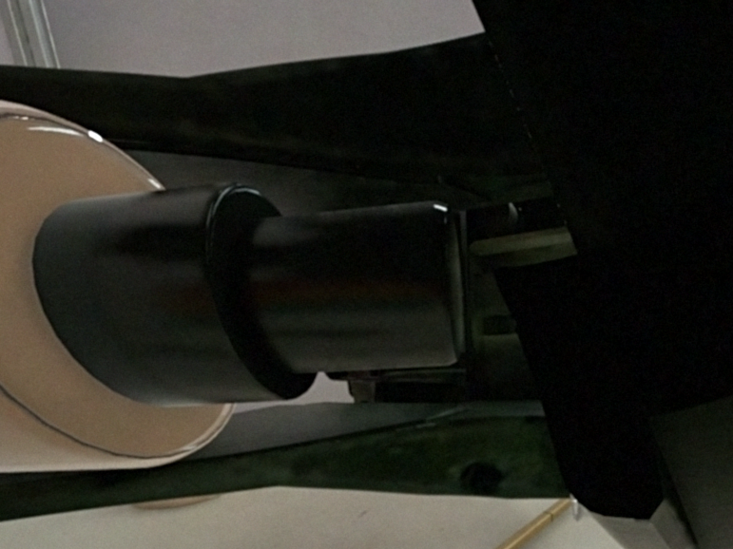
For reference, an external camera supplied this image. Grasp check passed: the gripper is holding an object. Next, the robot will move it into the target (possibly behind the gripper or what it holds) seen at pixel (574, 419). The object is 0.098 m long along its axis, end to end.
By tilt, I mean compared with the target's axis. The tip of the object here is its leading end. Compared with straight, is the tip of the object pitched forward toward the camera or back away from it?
The tip is pitched back away from the camera.

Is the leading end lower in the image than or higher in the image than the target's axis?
Higher

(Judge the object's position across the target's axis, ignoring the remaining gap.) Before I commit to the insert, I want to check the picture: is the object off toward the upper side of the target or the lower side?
It's off toward the upper side in the picture.

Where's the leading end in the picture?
[457, 288]

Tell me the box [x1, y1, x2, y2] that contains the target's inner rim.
[569, 317, 582, 516]

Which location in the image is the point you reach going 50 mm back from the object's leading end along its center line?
[56, 320]

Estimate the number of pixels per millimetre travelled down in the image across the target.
8.8

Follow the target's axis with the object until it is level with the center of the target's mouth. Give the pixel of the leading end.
[577, 274]
